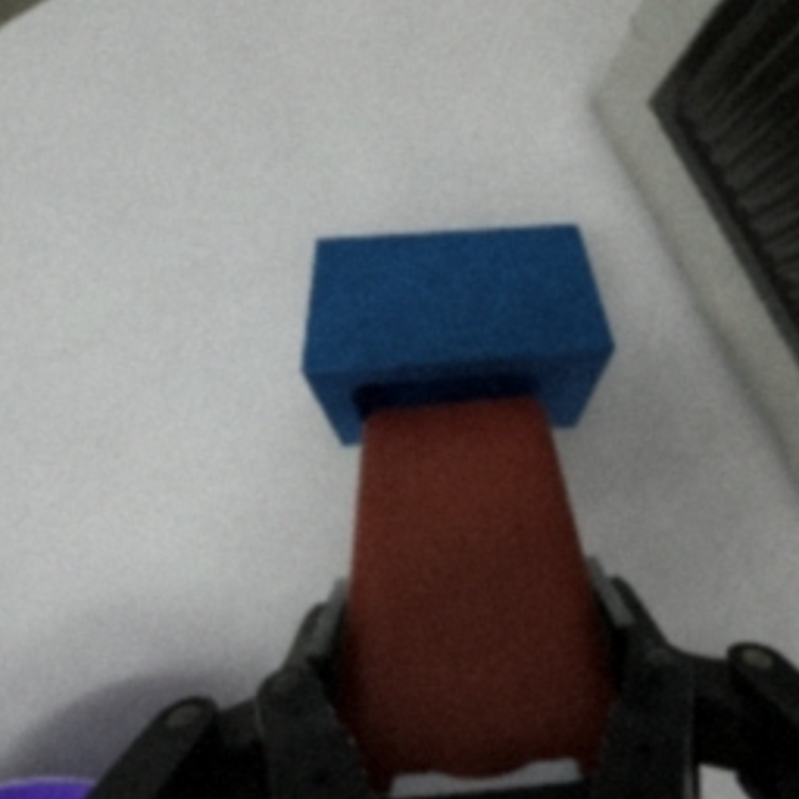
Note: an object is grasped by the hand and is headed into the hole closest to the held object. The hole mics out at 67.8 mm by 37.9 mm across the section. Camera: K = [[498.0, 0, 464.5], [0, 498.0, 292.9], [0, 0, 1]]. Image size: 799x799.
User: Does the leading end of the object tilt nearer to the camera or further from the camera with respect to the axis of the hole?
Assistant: further

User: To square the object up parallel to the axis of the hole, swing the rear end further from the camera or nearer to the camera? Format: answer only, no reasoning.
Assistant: further

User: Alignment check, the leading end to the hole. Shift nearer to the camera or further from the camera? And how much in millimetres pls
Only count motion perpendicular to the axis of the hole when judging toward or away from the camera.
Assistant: Hard to tell from this view: somewhere between 8.0 mm nearer and 4.0 mm further. I'd look again from closer, or from another side.

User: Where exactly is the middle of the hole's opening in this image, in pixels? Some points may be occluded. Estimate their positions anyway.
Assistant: (447, 401)

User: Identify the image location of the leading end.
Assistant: (455, 423)

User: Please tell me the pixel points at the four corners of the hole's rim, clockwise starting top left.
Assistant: (346, 385), (544, 370), (532, 414), (364, 427)

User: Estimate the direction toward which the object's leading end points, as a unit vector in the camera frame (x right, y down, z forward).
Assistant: [-0.08, -0.64, 0.76]

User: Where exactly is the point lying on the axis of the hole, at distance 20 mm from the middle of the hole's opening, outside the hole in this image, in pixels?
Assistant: (451, 454)

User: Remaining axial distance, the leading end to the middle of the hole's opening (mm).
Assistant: 6.9 mm

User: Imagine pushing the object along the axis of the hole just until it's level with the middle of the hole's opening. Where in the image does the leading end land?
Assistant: (454, 405)
